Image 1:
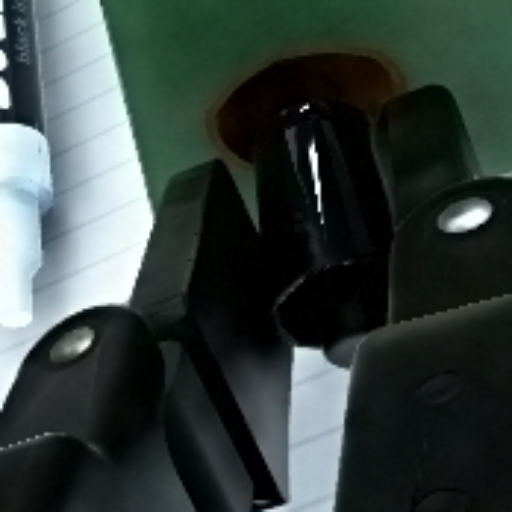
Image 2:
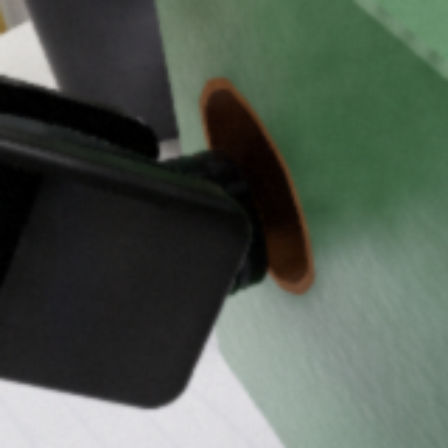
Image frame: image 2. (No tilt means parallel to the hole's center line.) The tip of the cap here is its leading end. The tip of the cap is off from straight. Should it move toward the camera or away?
toward
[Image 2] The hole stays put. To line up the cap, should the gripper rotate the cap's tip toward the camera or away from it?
Rotate the tip 2° toward the camera.
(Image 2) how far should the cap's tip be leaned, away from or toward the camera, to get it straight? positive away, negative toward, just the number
-2°
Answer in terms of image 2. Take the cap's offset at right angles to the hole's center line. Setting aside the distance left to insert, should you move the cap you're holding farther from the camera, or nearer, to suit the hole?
Nearer
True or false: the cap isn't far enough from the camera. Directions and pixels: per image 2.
False
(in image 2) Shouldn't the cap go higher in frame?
Yes
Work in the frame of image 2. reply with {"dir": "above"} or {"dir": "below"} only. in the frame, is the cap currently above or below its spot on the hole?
{"dir": "below"}
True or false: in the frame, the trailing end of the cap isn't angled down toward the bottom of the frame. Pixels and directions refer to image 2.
True
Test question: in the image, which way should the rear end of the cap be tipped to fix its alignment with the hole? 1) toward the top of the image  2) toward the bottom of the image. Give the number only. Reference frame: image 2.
2
